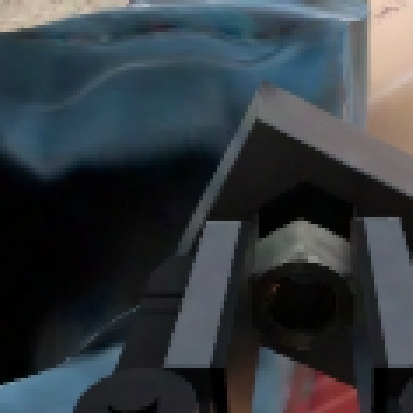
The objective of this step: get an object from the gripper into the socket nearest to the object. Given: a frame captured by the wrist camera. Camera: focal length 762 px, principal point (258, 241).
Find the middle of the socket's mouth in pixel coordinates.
(305, 234)

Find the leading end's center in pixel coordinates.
(302, 265)

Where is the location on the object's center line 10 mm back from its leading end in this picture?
(301, 301)

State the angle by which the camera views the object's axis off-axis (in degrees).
31°

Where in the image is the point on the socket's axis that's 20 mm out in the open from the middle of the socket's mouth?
(307, 290)

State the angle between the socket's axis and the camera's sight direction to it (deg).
24°

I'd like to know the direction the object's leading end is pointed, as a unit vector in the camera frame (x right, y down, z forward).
[0.05, -0.48, 0.87]

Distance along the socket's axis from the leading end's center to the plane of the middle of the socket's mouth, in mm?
15.2 mm

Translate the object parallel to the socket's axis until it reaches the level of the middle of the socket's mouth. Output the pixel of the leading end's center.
(301, 225)

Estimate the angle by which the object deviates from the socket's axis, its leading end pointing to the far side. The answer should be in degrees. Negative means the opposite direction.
-4

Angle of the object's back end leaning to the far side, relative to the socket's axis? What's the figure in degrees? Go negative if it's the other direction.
4

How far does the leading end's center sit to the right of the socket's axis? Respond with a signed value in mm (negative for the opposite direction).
-0.8

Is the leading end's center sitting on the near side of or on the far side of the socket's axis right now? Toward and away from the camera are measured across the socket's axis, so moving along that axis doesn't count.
near side

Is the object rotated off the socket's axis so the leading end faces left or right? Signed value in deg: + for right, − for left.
1

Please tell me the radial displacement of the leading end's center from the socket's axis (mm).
1.9 mm
